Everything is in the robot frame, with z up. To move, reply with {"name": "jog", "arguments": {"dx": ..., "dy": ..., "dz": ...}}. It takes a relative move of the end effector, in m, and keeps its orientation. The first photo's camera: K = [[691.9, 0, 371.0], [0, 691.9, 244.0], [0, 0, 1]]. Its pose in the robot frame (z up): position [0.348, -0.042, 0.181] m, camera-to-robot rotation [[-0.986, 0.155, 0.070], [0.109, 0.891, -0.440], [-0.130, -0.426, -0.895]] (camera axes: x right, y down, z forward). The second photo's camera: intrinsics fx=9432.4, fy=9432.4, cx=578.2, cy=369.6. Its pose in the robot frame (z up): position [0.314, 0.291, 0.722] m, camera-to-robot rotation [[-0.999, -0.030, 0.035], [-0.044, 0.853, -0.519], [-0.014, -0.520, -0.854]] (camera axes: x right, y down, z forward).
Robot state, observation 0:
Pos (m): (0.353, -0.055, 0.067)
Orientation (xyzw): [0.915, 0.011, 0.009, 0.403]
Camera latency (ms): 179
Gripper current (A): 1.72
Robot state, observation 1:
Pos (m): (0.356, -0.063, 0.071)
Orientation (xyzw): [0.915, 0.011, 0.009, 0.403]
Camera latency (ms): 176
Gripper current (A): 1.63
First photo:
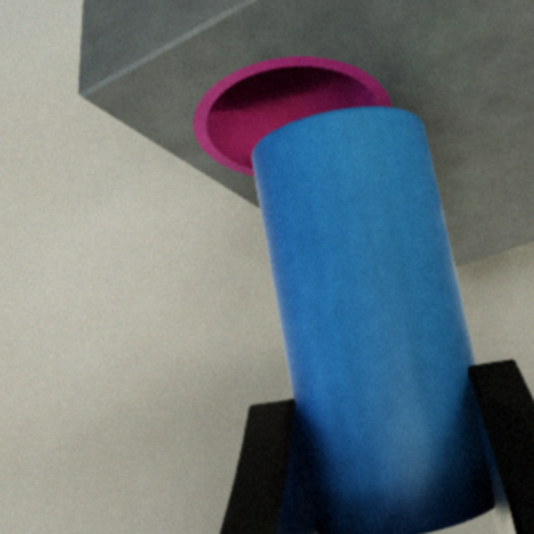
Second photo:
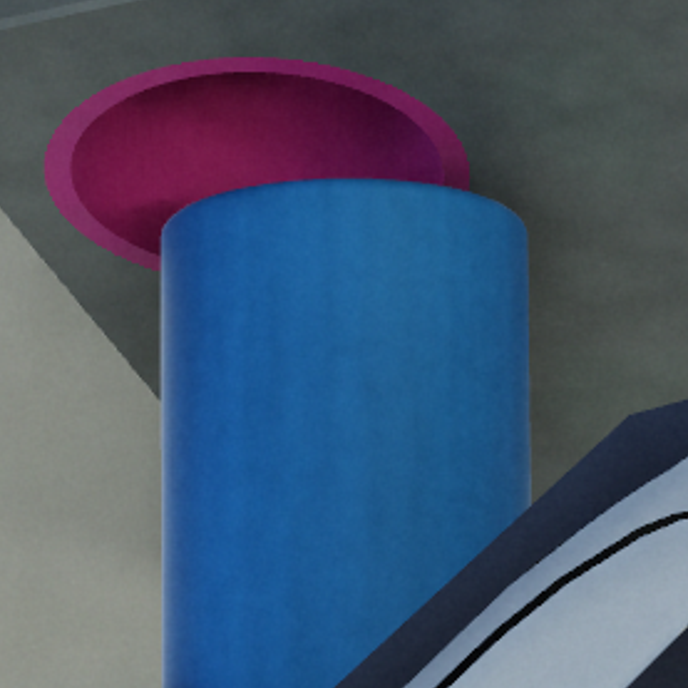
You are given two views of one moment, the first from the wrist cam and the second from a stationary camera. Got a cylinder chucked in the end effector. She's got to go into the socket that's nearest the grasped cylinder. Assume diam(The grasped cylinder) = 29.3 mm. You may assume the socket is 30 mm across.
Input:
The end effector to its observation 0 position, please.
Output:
{"name": "jog", "arguments": {"dx": -0.003, "dy": 0.008, "dz": -0.004}}
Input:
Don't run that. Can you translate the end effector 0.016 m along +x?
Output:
{"name": "jog", "arguments": {"dx": 0.016, "dy": 0.000, "dz": 0.000}}
